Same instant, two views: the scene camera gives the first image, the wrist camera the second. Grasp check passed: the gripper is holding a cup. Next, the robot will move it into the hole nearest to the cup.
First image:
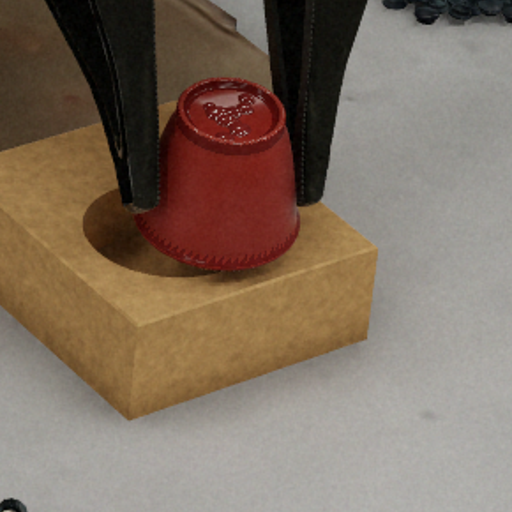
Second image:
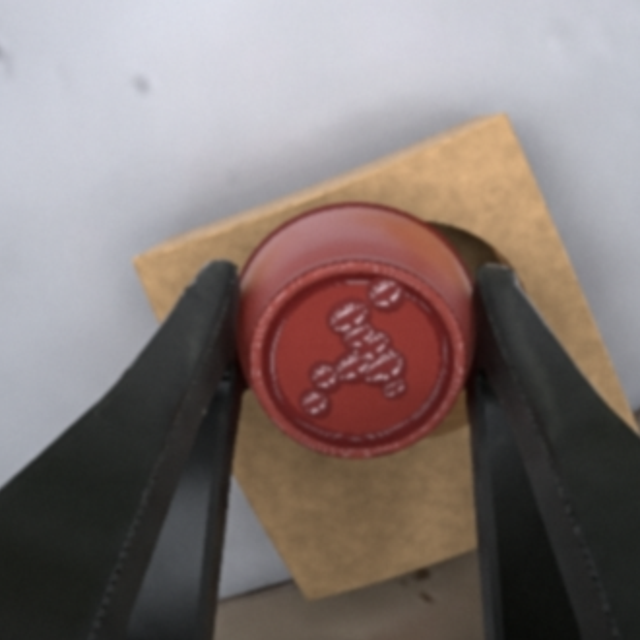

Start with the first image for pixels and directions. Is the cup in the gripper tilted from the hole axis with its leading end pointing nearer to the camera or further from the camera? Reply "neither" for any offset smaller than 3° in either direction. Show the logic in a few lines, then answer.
If it were straight, the cup would be seen about 57° from end-on
It's seen about 51° from end-on
Its back end leans 57 - 51 = 6° nearer to the camera, so its leading end points further from the camera
Answer: Further
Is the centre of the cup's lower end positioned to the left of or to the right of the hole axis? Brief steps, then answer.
Leading end at (216, 218), hole at (169, 229)
Gap along the axis ≈ 5.4 mm
Pushed straight in, it lands at (214, 237)
Its miss has a component of 45.3 px to the right
Scale that way ≈ 4.34 px/mm
Offset = 45.3 / 4.34 = 10.4 mm
Answer: Right
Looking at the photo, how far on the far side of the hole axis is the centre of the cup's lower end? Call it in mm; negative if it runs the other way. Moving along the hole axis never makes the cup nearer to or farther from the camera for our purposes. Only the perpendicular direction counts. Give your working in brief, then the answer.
The first image: leading end at (216, 218), hole at (169, 229)
The second image: leading end at (355, 320), hole at (413, 335)
Let g be the gap along the axis, d the offset away from the first image's camera, and s the offset to the right in the first image
s ≈ 10.5 mm
In the first image it looks 3.6 mm out along the axis: 0.84 g + 0.54 d = 3.6
In the second image it looks -5.1 mm out along the axis: 0.31 g + 0.8 d - 0.51 s = -5.1
Solving: g = 5.4 mm, d = -1.8 mm
Answer: -1.8
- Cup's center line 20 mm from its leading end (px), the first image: (226, 150)
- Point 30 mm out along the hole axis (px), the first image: (180, 118)
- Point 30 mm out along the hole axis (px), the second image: (434, 401)
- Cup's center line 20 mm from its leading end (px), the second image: (356, 344)
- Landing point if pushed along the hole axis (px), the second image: (354, 311)
